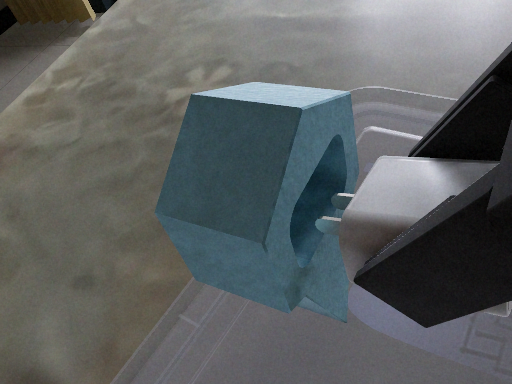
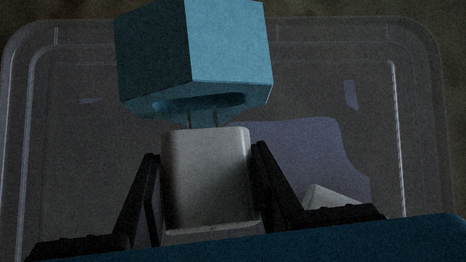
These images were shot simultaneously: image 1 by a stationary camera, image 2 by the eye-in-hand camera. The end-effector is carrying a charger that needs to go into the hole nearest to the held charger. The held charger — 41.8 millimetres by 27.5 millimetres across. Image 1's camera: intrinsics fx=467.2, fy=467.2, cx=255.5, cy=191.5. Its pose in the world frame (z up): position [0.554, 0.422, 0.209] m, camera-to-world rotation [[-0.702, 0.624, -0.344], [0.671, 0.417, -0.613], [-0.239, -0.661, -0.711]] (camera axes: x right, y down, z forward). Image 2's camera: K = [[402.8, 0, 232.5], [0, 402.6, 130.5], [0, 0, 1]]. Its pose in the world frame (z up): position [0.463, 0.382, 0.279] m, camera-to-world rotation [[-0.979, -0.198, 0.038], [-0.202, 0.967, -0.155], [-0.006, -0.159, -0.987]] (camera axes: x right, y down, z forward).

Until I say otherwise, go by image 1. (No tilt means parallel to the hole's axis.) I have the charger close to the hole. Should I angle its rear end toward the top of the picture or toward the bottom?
Bottom
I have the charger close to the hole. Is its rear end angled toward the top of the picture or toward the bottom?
Top
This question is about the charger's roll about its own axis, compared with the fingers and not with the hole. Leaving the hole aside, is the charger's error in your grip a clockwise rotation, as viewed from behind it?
Yes
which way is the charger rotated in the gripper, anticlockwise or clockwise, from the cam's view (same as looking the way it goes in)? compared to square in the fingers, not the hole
clockwise
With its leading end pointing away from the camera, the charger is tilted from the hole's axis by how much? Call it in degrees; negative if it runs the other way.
7
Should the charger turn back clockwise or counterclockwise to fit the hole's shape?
counterclockwise
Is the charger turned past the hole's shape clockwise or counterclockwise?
clockwise
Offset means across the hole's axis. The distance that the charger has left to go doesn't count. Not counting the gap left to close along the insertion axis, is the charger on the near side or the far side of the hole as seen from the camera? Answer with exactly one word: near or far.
far
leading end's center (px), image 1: x=324, y=211
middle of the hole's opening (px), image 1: x=321, y=200
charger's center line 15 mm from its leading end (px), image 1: x=366, y=217
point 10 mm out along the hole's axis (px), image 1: x=350, y=206
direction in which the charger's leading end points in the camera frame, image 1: [-0.81, -0.09, 0.58]
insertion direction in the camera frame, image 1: [-0.86, -0.20, 0.47]
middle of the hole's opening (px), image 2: x=200, y=103
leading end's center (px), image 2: x=200, y=106
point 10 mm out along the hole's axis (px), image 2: x=202, y=124
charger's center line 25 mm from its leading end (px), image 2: x=205, y=155
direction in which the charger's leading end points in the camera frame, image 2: [-0.12, -0.94, 0.31]
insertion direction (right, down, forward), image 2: [-0.12, -0.98, 0.16]
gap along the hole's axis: 0.3 mm
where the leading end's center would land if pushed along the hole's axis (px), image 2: x=200, y=106
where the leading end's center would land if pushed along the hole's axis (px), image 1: x=323, y=211
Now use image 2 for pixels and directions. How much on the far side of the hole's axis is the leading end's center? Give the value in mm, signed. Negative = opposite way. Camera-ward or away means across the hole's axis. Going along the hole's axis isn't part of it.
5.7
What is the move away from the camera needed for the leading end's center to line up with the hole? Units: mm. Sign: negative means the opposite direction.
-5.7
